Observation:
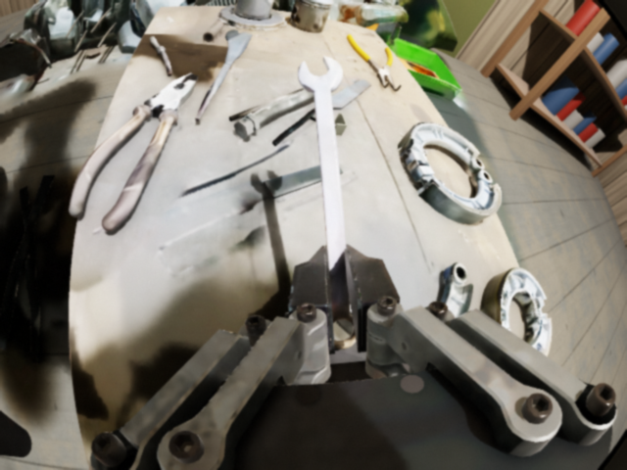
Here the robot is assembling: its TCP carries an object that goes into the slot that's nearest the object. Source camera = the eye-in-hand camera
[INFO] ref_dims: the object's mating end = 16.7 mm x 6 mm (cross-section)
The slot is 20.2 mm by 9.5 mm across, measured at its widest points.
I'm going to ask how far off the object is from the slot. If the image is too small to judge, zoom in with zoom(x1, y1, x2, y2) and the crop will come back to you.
zoom(270, 210, 430, 370)
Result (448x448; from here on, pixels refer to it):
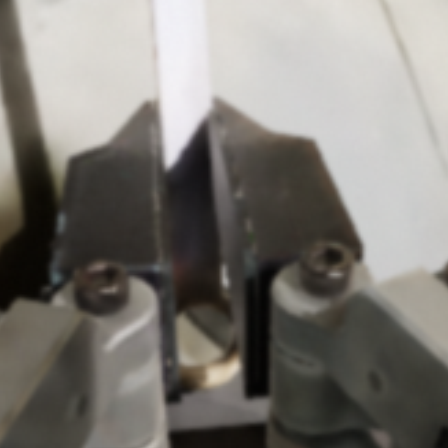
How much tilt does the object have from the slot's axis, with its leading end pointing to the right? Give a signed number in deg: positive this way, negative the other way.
-1
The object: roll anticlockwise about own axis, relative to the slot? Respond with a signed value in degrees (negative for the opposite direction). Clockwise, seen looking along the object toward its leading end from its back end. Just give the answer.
+3
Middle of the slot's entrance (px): (199, 382)
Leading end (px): (199, 384)
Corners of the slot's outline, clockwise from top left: (139, 379), (256, 368), (263, 385), (138, 396)
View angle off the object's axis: 71°
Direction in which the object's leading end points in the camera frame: [0.06, 1.00, -0.07]
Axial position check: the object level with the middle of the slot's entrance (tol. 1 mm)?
Yes
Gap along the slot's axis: 0 mm
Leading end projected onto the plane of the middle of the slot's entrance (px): (200, 386)
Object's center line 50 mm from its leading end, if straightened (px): (176, 82)
